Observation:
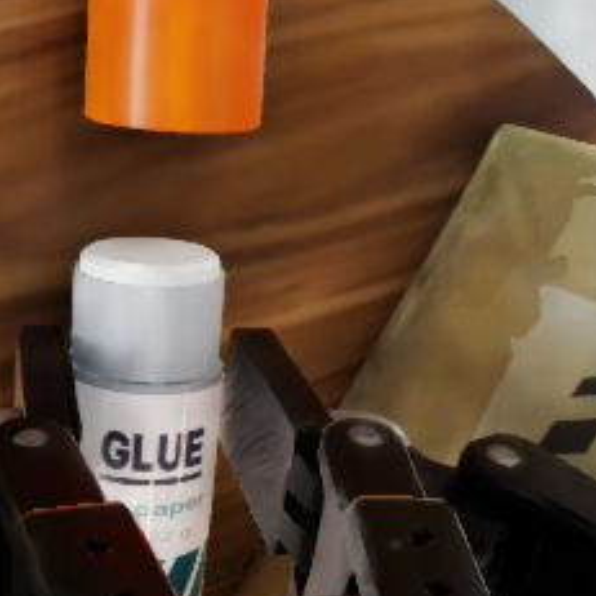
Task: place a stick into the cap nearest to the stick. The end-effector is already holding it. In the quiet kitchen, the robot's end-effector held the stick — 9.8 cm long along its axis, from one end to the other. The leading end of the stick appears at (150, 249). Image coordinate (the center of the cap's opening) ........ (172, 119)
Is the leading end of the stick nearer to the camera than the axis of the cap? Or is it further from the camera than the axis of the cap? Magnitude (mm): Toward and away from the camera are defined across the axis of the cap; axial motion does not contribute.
Can't tell exactly from this view: somewhere between 11 mm nearer and 3 mm further. I'd look again from closer, or from another side.
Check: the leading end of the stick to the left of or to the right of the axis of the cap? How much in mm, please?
Left, 2 mm
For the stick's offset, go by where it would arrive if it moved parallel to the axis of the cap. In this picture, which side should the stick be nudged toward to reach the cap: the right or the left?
It should be nudged toward the right.
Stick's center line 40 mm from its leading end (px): (137, 477)
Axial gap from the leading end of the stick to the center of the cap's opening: 21 mm
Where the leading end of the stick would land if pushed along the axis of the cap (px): (157, 117)
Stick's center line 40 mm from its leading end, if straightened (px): (135, 473)
